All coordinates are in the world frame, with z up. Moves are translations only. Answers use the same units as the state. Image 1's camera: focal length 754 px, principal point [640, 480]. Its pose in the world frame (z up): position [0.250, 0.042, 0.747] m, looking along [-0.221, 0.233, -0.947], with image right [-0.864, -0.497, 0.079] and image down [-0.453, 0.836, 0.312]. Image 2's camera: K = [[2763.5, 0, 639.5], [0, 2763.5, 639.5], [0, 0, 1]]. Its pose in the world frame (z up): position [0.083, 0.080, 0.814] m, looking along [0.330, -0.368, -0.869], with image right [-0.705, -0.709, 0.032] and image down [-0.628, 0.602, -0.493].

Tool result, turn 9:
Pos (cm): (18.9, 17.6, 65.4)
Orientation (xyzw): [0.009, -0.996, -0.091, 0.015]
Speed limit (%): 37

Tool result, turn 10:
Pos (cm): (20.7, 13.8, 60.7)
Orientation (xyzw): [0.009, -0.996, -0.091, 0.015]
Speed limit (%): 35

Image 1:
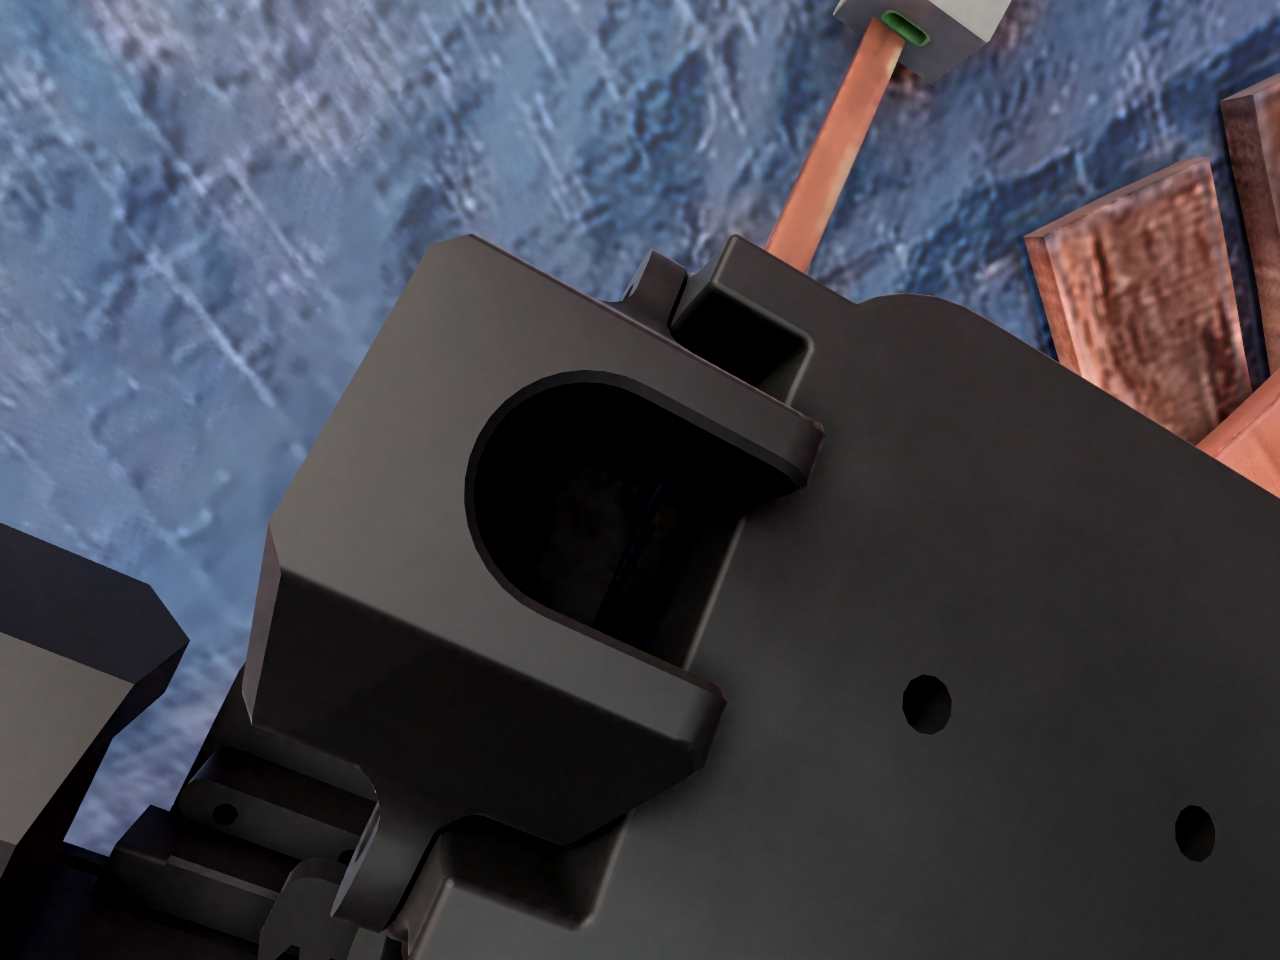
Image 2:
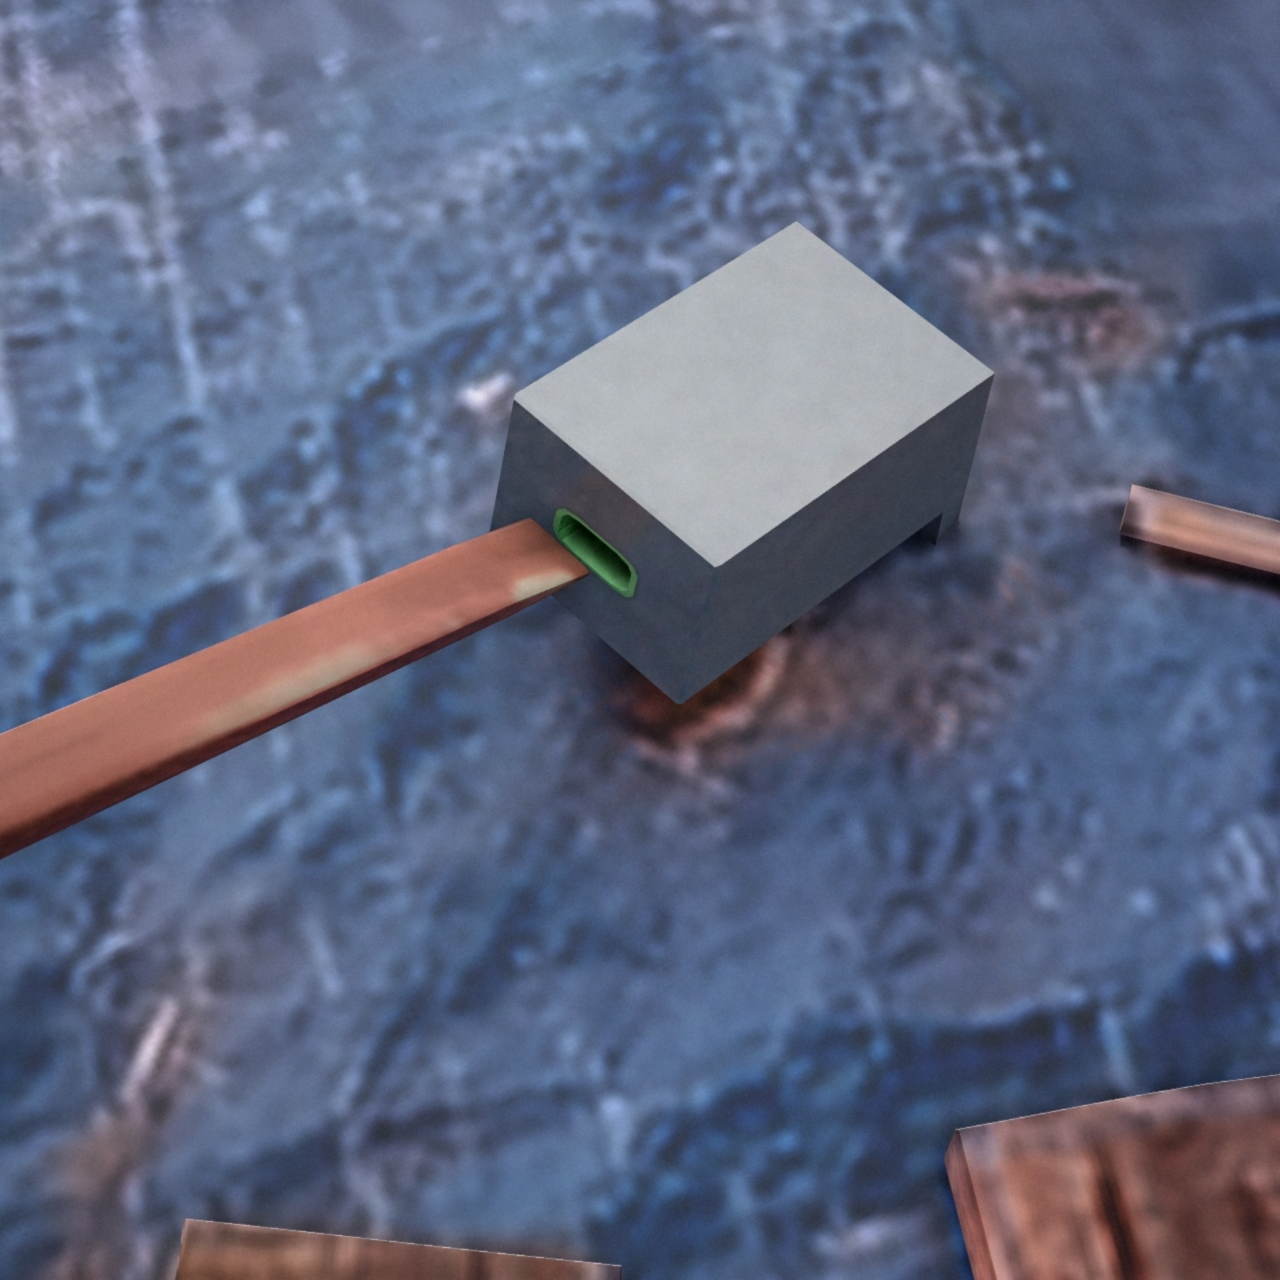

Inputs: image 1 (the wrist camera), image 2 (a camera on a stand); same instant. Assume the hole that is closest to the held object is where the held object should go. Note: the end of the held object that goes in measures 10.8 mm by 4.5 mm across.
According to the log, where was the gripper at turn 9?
(18.9, 17.6, 65.4)

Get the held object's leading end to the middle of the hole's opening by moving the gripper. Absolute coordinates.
(20.4, 13.6, 60.7)
